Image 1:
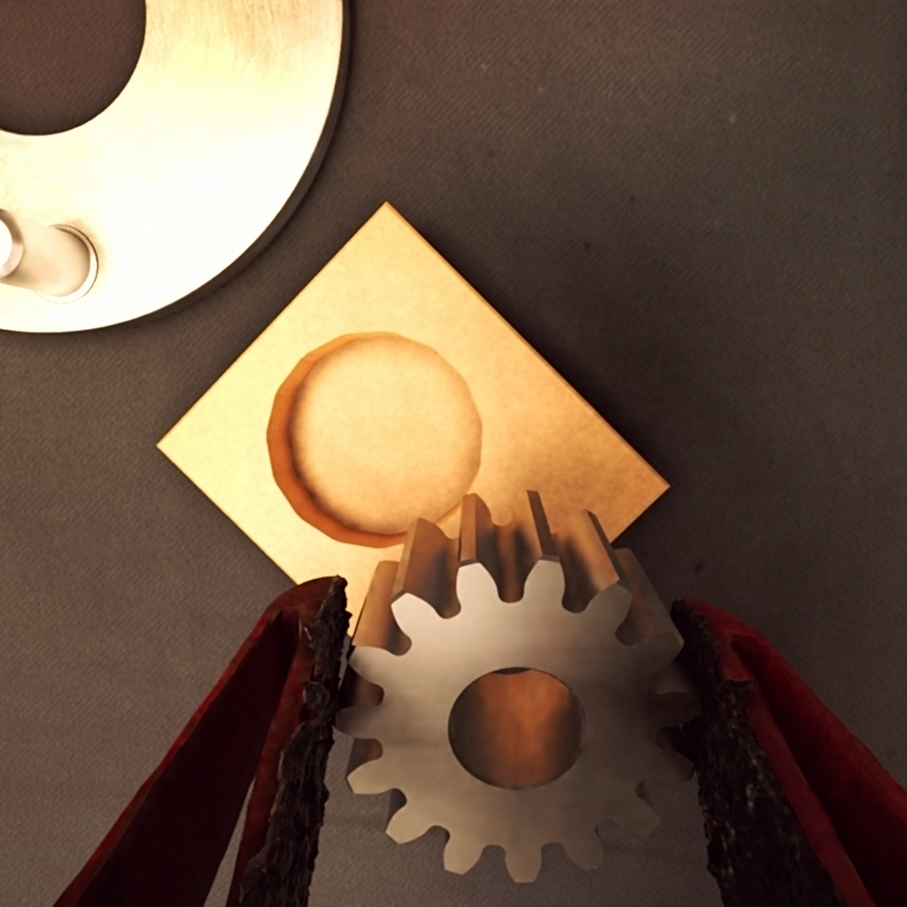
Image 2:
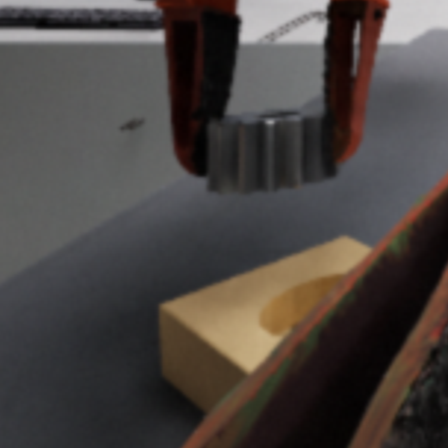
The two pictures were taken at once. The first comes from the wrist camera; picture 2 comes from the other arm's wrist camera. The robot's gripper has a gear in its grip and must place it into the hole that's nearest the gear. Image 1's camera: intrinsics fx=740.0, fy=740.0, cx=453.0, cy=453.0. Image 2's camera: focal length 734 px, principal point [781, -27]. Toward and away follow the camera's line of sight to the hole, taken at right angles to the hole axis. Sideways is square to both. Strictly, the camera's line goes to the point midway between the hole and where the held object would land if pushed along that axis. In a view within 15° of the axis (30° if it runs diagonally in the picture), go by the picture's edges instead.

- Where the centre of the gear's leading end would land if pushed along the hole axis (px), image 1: [503, 566]
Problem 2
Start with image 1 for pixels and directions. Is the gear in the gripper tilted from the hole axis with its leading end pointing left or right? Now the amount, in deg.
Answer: Left, 1.6°
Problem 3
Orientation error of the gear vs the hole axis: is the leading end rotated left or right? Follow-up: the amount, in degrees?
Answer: Left, 1.6°
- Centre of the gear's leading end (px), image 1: [507, 626]
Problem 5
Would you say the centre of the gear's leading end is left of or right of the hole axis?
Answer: Right
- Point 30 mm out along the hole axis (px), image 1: [343, 453]
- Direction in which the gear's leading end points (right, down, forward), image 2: [0.02, 1.00, -0.03]
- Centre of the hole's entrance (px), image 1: [373, 440]
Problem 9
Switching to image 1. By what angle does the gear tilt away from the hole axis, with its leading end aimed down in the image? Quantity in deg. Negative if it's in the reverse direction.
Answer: -9.1
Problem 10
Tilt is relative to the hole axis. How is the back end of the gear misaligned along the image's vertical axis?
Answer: Tilted down
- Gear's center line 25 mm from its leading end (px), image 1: [517, 728]
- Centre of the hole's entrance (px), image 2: [330, 302]
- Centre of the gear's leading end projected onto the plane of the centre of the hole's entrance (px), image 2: [279, 273]
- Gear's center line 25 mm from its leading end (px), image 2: [276, 115]
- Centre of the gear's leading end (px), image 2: [276, 180]
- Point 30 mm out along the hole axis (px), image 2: [328, 224]
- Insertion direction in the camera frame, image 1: [0.05, -0.08, 1.00]
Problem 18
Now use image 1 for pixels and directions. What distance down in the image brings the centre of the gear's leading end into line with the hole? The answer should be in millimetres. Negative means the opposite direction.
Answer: -24.8
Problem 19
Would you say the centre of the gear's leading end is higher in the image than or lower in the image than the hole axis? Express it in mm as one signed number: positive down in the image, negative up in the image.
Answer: 24.8
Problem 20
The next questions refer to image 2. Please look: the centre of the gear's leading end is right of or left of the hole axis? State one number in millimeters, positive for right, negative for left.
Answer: -15.9
